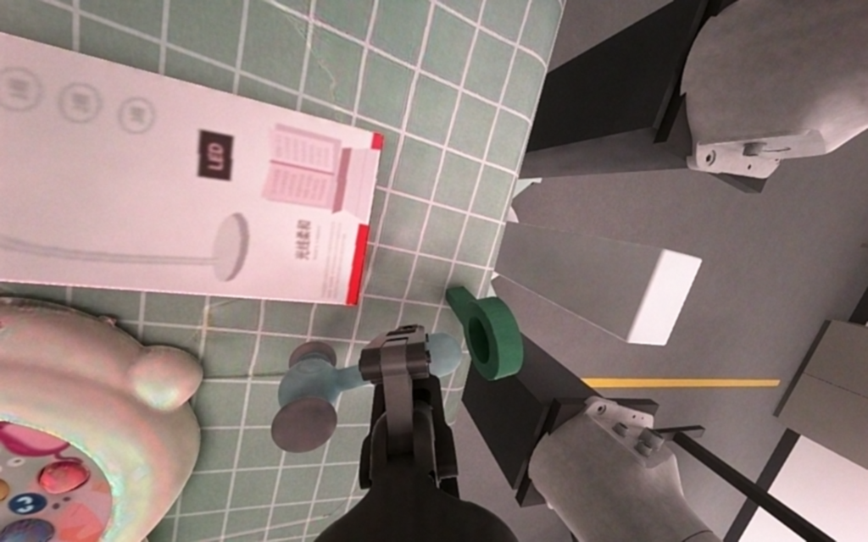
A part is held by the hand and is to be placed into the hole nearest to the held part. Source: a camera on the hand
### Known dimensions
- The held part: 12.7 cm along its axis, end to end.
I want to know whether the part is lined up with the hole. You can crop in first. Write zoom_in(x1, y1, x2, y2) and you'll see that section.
zoom_in(290, 260, 540, 510)
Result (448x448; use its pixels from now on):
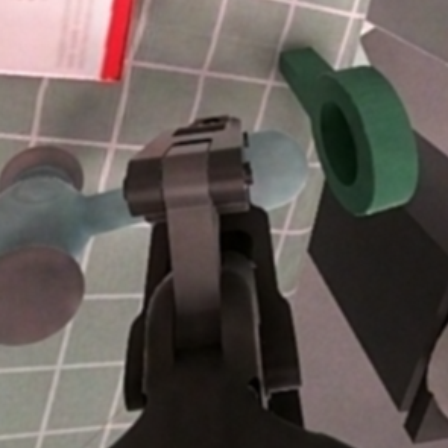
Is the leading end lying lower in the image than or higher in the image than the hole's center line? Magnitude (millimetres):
Lower, 3.2 mm
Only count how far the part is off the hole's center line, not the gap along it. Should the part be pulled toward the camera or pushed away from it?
pulled
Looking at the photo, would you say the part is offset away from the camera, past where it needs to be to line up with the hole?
Yes
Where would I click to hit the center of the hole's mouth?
(337, 142)
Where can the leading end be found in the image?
(306, 158)
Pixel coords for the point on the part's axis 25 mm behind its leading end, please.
(250, 172)
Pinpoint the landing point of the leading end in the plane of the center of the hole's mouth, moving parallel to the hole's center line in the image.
(335, 151)
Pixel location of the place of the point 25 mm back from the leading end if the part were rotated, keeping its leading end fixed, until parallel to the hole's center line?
(250, 172)
